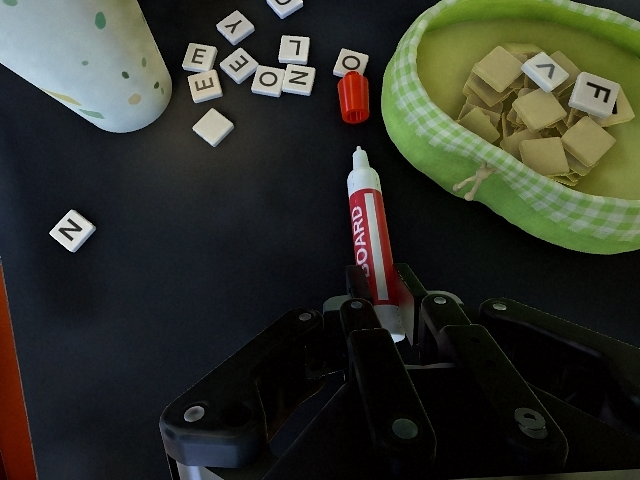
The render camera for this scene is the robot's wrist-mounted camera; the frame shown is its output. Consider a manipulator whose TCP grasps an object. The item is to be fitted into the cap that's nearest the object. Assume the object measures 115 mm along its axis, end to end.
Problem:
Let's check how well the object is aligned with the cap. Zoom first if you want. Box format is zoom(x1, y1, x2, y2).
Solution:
zoom(280, 80, 410, 210)
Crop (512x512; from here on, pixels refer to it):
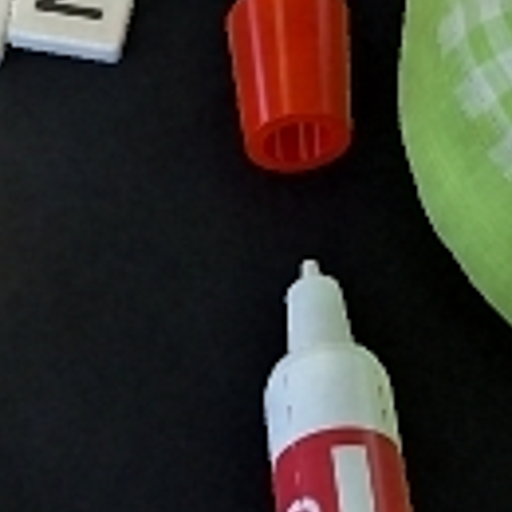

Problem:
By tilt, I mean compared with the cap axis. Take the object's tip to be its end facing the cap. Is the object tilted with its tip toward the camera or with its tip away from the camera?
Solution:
It's tilted 16° with its tip away from the camera.

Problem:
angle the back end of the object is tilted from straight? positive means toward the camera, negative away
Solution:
+16°

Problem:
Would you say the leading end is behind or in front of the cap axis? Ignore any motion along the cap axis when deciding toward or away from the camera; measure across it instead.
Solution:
behind

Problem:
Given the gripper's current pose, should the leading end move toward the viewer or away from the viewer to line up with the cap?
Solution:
toward

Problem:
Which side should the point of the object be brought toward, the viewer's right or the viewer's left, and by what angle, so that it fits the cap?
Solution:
The viewer's right, 2°

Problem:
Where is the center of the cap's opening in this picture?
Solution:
x=298, y=143

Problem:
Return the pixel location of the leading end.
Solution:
x=309, y=263

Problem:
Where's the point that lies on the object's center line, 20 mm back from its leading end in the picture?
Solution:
x=323, y=365

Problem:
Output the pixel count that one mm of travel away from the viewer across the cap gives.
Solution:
3.7

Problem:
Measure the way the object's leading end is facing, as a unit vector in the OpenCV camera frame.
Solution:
[-0.05, -0.87, 0.49]

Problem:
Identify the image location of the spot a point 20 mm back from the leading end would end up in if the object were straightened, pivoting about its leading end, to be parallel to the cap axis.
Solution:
x=320, y=385

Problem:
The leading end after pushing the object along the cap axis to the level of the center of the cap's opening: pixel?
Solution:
x=299, y=156

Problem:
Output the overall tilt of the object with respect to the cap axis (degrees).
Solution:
16°
